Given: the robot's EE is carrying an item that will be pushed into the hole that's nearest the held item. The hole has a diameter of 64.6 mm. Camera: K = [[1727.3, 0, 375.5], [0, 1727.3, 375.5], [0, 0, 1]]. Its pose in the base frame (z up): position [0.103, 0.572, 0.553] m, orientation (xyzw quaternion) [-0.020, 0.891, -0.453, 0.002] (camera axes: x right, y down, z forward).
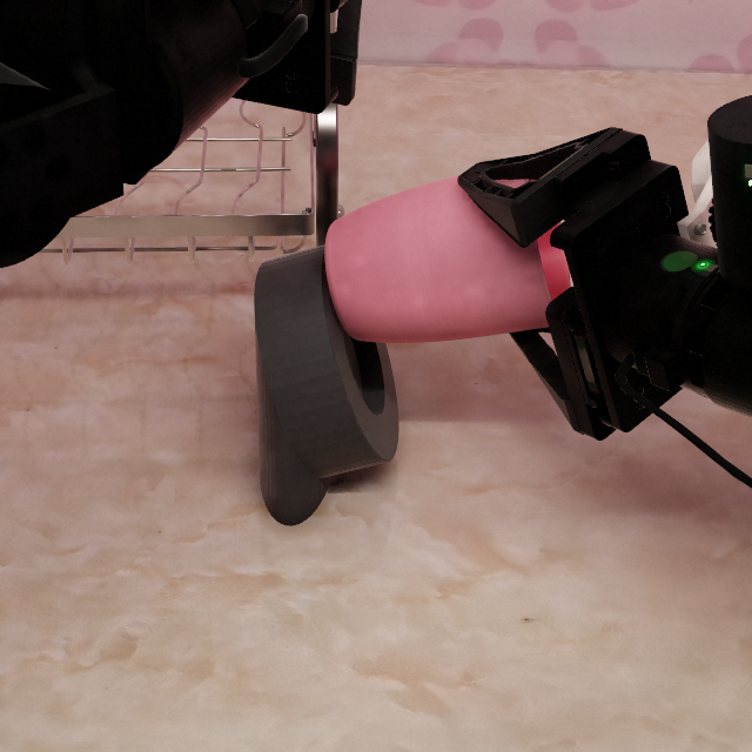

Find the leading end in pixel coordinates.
[342, 281]
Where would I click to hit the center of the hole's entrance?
[362, 351]
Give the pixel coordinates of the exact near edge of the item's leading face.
[326, 284]
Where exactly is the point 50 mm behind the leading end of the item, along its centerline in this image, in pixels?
[443, 261]
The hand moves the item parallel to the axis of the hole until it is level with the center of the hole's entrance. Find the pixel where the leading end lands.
[335, 283]
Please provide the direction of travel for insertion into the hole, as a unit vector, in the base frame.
[0.94, -0.01, -0.35]
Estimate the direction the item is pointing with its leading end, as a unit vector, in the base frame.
[0.95, -0.08, -0.31]
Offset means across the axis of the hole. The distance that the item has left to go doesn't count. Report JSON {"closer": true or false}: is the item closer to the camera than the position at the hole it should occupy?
{"closer": true}
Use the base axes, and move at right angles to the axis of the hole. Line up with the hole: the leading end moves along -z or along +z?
-z
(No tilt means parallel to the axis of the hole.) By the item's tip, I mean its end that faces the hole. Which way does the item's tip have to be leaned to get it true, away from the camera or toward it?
Toward
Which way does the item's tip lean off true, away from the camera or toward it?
Away
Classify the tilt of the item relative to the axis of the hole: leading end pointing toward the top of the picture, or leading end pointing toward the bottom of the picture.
up
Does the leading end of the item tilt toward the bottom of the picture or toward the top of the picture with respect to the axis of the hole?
up
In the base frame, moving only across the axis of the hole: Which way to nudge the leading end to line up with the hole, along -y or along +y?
+y
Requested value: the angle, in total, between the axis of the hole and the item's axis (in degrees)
4.7°
